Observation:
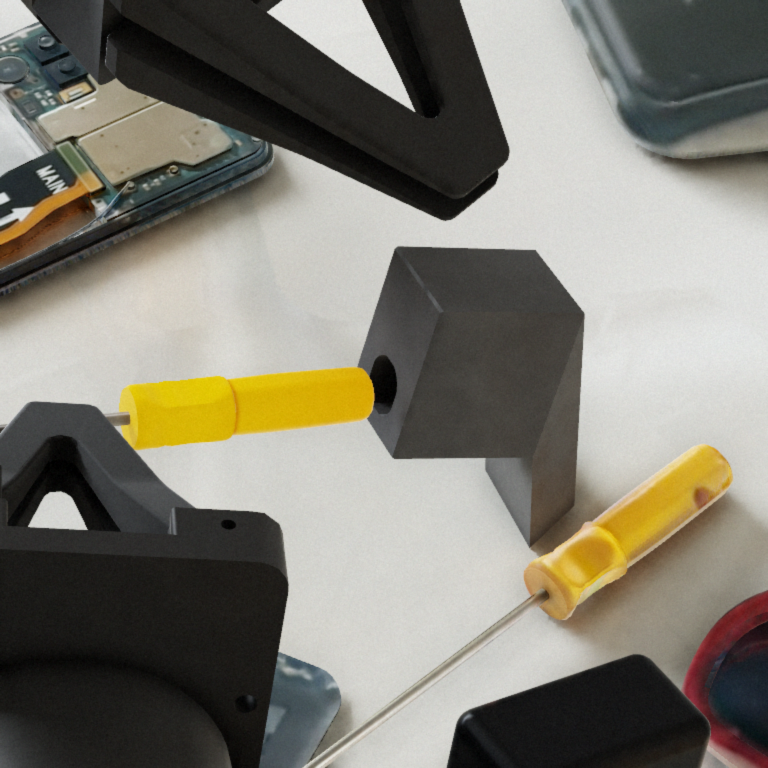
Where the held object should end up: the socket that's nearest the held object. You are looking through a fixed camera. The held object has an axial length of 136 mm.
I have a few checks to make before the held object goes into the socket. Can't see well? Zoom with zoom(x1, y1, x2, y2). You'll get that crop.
zoom(160, 230, 480, 550)
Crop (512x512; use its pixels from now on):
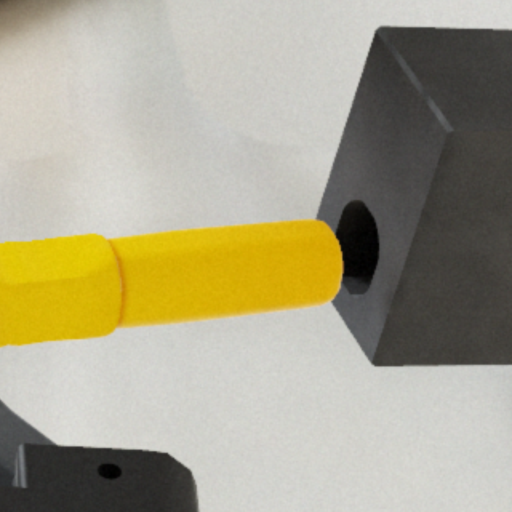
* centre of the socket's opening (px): (356, 248)
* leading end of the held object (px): (332, 260)
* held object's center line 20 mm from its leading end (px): (185, 276)
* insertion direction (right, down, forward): [0.89, 0.00, 0.46]
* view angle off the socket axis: 62 degrees
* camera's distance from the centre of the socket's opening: 60.1 cm
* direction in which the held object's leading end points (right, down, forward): [0.92, -0.10, 0.37]
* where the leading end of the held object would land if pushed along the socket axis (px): (384, 260)

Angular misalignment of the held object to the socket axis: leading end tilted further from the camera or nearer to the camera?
nearer

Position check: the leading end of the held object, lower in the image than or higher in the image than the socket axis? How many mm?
1.6 mm lower

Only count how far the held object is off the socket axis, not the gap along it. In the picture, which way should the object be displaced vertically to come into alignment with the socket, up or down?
Up

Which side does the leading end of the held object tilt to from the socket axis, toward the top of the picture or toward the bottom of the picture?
up

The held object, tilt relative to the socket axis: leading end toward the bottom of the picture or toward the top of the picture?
up

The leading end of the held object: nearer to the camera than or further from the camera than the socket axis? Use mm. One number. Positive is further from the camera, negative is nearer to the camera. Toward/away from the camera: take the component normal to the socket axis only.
-7.8

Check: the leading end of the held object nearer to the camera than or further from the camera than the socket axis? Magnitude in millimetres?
7.8 mm nearer
